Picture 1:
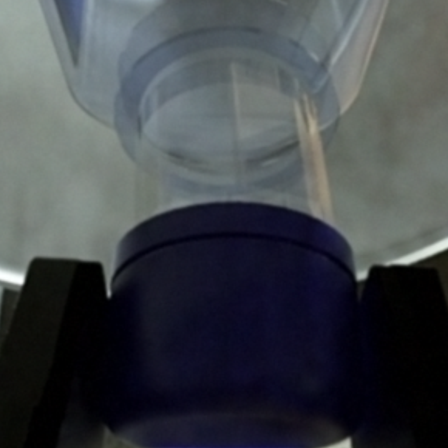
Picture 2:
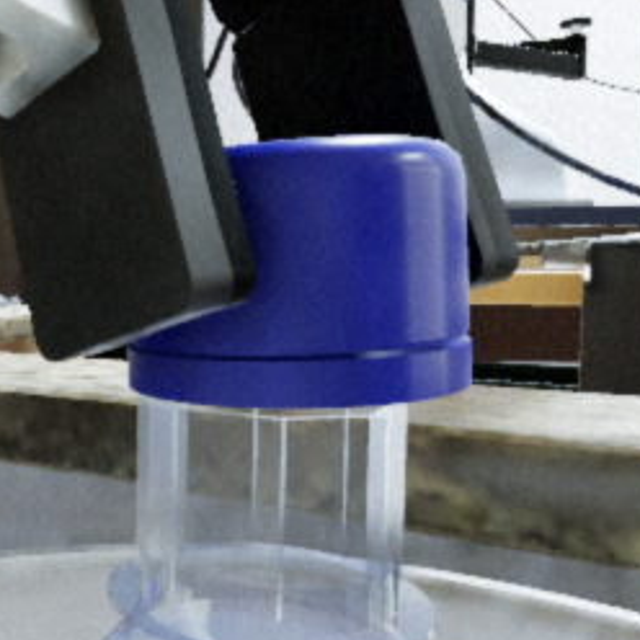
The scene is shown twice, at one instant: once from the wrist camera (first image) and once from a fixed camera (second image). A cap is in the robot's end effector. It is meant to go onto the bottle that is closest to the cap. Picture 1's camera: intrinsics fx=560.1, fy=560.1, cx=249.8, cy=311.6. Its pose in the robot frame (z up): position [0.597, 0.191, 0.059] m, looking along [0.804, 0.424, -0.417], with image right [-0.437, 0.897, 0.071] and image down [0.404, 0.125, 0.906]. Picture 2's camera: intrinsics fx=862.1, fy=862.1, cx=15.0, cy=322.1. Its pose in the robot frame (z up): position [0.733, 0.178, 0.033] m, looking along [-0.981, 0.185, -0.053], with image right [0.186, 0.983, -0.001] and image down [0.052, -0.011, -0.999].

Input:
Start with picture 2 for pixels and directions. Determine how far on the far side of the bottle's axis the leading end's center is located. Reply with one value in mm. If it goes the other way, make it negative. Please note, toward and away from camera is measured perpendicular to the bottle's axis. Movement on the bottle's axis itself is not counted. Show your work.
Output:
Picture 2: leading end at [290, 379], bottle at [268, 397]
Picture 1: leading end at [234, 273], bottle at [237, 247]
Let g be the gap along the axis, d the offset away from picture 2's camera, and s the offset to the right in picture 2
s ≈ 2.1 mm
In picture 2 it looks 1.9 mm out along the axis: 0.99 g + 0.13 d = 1.9
In picture 1 it looks -0.6 mm across the axis (right is positive): 0.82 d + 0.58 s = -0.6
Solving: g = 2.2 mm, d = -2.2 mm
Answer: -2.2
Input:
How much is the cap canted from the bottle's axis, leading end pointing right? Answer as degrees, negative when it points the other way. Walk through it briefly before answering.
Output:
Leading end at [290, 379]
20 mm back along its center line: [284, 174]
If it were straight, that would be at [293, 174]
The difference has a component of 9.6 px left
At about 10.83 px/mm, that's 9.6 / 10.83 = 0.9 mm
Its tail end leans asin(0.9 / 20) = 3° that way, so its leading end points right
Answer: 3
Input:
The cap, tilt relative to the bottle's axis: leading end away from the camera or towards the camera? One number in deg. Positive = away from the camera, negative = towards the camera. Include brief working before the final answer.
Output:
If it were straight, the cap would be seen about 84° from end-on
It's seen about 81° from end-on
Its tail end leans 84 - 81 = 3° towards the camera, so its leading end points away from the camera
Answer: 3
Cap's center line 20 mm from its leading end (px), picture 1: [234, 422]
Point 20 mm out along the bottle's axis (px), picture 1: [247, 396]
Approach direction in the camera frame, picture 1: [-0.07, -0.91, 0.42]
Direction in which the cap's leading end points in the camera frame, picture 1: [-0.01, -0.90, 0.43]
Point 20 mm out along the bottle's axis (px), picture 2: [271, 199]
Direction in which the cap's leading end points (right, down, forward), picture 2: [0.06, 1.00, 0.08]
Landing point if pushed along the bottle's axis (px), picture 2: [290, 401]
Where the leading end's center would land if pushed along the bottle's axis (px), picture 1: [233, 259]
